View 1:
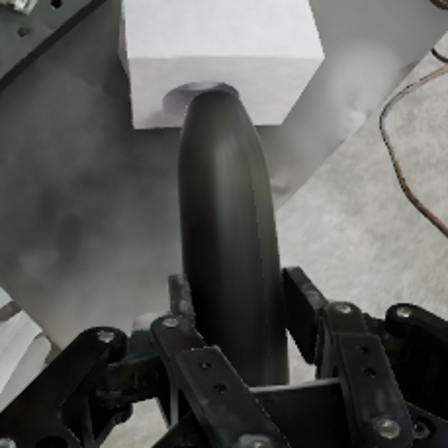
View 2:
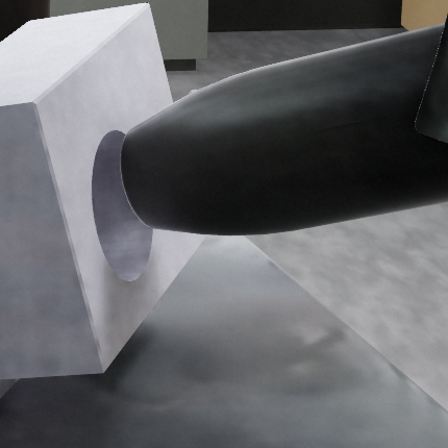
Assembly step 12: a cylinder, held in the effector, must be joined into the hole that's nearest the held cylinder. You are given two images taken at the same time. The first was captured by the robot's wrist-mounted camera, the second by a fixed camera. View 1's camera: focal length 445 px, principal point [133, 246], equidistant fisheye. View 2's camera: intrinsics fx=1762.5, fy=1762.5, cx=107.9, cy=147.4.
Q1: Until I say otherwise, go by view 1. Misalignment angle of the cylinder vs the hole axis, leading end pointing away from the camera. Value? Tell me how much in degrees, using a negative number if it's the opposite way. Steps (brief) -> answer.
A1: If it were straight, the cylinder would be seen about 63° from end-on
It's seen about 58° from end-on
Its rear end leans 63 - 58 = 5° closer to the camera, so its leading end points farther from the camera
=> 5
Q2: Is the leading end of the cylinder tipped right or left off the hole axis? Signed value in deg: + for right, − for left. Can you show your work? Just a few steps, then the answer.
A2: Leading end at [213, 103]
50 mm back along its center line: [225, 207]
If it were straight, that would be at [226, 210]
The difference has a component of 0.3 px left
At about 2.39 px/mm, that's 0.3 / 2.39 = 0.1 mm
Its rear end leans asin(0.1 / 50) = 0° that way
=> 0
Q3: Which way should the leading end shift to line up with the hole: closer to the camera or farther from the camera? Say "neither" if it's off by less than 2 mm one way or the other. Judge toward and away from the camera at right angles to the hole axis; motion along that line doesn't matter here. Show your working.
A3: View 1: leading end at [213, 103], hole at [200, 100]
View 2: leading end at [141, 178], hole at [123, 205]
Let g be the gap along the axis, d the offset away from view 1's camera, and s the offset to the right in view 1
s ≈ 5.8 mm
In view 1 it looks 1.9 mm out along the axis: 0.89 g + 0.46 d - 0.01 s = 1.9
In view 2 it looks -6.2 mm across the axis (down is positive): 0.86 d - 0.5 s = -6.2
Solving: g = 4.2 mm, d = -3.8 mm
=> Farther
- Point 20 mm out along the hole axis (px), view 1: [205, 140]
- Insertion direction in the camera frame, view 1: [-0.05, -0.99, 0.16]
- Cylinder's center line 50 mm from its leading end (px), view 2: [329, 138]
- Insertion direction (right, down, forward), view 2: [-0.91, 0.11, 0.40]
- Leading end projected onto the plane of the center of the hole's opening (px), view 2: [125, 180]
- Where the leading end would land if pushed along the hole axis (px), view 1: [212, 95]
